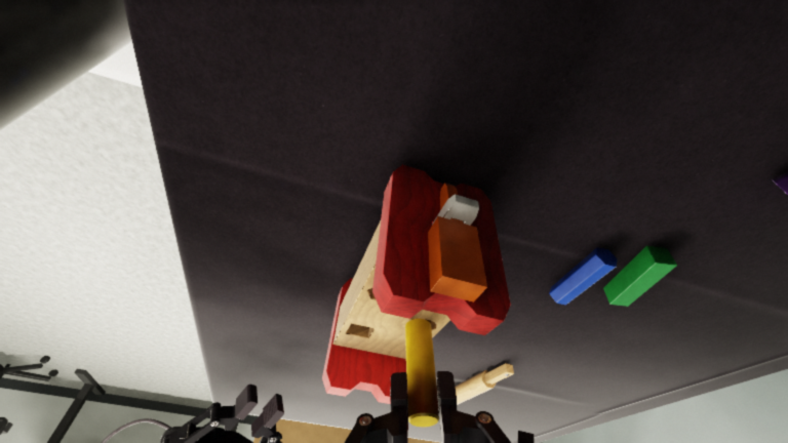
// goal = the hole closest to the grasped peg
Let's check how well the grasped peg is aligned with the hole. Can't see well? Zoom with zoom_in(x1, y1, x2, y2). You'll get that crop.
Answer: zoom_in(360, 283, 520, 443)
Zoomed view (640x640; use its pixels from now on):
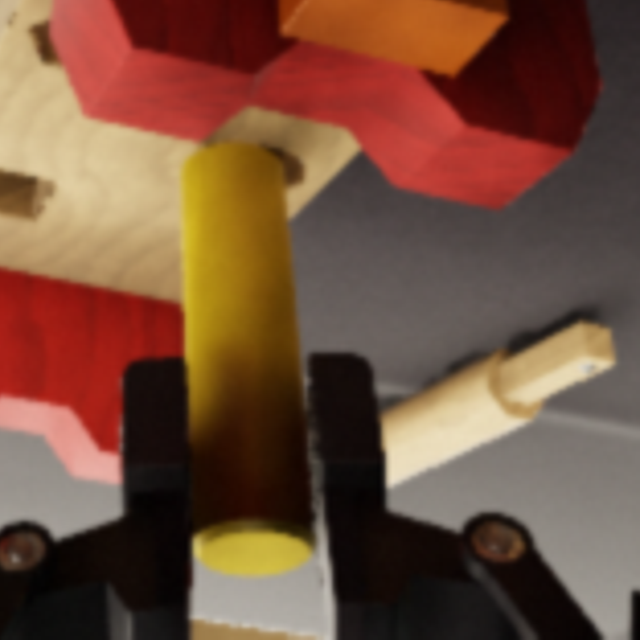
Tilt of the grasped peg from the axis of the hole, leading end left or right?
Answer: left
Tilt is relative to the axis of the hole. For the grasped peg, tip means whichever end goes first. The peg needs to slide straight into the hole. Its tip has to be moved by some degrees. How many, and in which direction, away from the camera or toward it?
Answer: 7 degrees, toward the camera.
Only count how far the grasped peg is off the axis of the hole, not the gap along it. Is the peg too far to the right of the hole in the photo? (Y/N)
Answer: N
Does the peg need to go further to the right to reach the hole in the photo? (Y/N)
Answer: Y
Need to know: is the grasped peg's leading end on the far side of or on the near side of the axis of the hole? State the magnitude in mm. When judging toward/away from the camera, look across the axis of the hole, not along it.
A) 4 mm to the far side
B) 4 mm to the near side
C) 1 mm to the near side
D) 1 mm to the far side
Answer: B
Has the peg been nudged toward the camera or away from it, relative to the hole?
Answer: Toward it
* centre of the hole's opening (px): [253, 170]
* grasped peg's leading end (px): [231, 167]
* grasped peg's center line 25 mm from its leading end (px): [241, 325]
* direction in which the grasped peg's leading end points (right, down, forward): [0.00, -0.64, 0.77]
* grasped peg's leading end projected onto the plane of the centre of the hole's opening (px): [231, 158]
